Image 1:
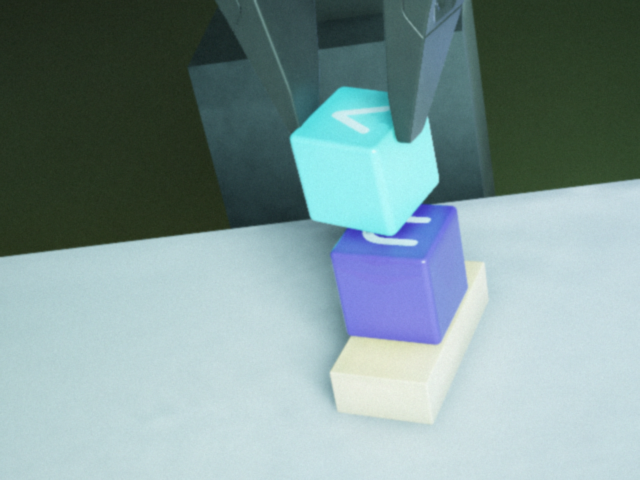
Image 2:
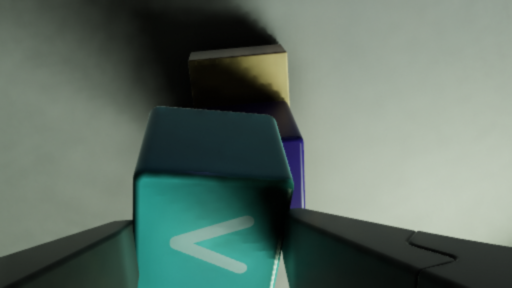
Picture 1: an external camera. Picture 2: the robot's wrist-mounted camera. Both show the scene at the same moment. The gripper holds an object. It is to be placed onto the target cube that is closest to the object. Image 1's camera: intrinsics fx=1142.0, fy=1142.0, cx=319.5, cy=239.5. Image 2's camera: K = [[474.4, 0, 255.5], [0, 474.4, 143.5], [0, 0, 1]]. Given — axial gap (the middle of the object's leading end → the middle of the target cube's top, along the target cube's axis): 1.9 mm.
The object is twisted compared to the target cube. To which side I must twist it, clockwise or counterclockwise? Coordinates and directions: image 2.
Counterclockwise
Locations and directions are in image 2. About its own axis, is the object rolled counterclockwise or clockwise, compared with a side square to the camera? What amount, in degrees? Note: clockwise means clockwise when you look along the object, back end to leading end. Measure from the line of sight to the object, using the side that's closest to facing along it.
Clockwise, 5°
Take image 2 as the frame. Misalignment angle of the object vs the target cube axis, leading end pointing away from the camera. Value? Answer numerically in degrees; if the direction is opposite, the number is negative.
-4
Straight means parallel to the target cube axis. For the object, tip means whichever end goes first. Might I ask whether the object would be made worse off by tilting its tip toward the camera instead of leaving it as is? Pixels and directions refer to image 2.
Yes
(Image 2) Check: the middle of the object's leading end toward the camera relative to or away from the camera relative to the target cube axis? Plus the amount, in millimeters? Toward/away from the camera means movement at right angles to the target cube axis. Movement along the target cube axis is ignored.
Toward, 10.5 mm
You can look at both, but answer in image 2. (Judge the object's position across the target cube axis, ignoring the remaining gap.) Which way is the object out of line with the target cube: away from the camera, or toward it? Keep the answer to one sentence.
It is out of line toward the camera.
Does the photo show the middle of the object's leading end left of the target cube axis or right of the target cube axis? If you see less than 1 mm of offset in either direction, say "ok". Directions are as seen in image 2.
Left
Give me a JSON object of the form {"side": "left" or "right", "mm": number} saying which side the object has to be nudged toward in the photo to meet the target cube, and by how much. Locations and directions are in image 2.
{"side": "right", "mm": 9.6}
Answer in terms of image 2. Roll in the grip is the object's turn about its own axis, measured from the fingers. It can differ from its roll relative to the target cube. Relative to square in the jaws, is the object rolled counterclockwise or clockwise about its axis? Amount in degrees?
Clockwise, 8°
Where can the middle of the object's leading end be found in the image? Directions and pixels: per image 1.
[375, 201]
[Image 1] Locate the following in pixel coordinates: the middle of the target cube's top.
[393, 228]
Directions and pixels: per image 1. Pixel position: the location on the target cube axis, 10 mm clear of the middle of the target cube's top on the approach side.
[388, 198]
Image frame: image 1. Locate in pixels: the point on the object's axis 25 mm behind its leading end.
[359, 129]
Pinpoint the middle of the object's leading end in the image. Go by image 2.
[209, 162]
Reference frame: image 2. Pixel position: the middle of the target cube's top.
[249, 193]
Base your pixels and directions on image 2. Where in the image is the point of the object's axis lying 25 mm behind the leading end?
[209, 226]
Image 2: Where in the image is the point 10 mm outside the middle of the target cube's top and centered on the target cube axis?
[252, 214]
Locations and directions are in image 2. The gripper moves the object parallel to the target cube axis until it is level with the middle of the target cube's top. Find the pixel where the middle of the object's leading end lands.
[209, 159]
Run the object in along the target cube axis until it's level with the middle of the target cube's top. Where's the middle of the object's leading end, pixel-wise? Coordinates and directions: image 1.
[376, 206]
